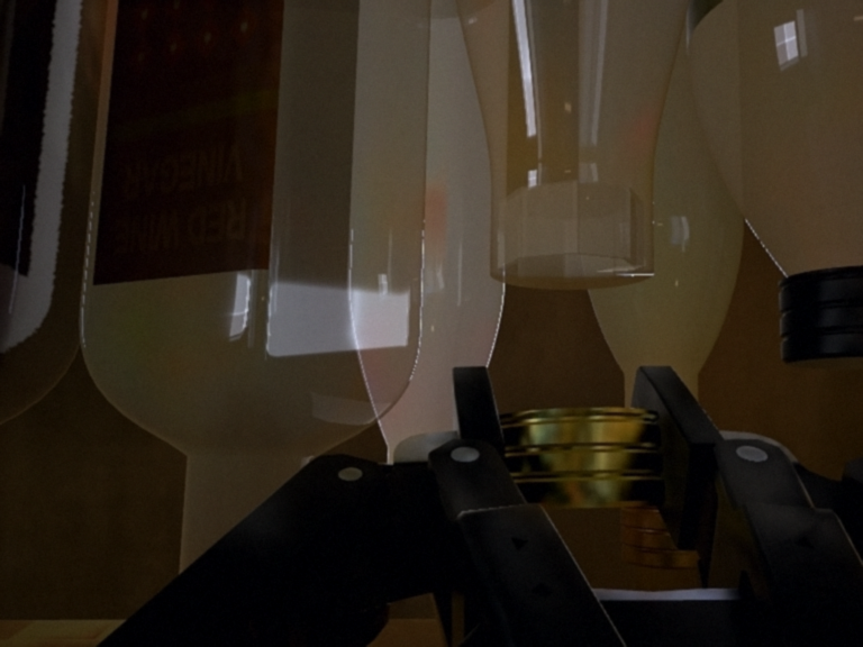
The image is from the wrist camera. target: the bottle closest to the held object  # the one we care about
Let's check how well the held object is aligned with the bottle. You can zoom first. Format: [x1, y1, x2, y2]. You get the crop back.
[360, 237, 770, 647]
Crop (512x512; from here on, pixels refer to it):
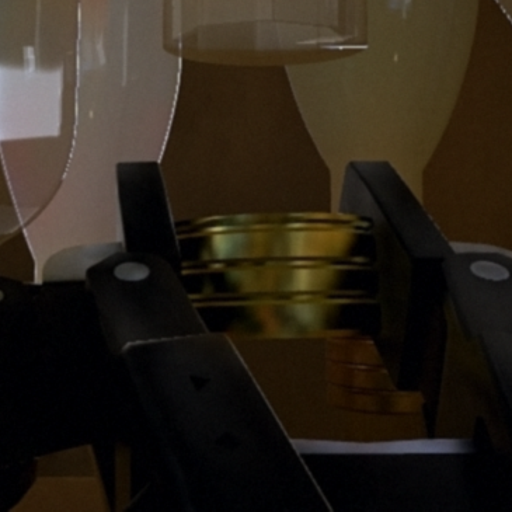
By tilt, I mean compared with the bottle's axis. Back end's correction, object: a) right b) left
b
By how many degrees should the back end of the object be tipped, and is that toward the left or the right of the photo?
4°, toward the left.
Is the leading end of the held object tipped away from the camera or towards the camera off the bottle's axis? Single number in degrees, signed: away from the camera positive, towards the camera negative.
4
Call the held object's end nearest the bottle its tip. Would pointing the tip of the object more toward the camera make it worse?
No
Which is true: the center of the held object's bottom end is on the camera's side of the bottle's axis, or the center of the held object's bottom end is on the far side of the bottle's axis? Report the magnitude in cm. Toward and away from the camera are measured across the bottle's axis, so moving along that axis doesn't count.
far side, 0.49 cm
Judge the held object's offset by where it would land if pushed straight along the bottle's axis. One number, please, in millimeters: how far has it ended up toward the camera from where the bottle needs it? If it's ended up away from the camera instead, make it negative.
-4.9 mm
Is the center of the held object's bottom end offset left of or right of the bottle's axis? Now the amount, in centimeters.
right, 0.02 cm
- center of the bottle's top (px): (263, 47)
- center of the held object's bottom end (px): (263, 224)
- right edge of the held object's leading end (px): (373, 220)
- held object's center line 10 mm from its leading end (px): (267, 287)
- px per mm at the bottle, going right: 6.3
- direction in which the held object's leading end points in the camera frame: [-0.02, -0.98, 0.22]
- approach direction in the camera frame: [0.03, -0.99, 0.14]
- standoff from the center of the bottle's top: 2.80 cm
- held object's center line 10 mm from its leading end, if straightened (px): (263, 287)
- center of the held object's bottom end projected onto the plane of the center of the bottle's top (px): (264, 53)
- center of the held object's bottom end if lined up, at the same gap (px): (262, 223)
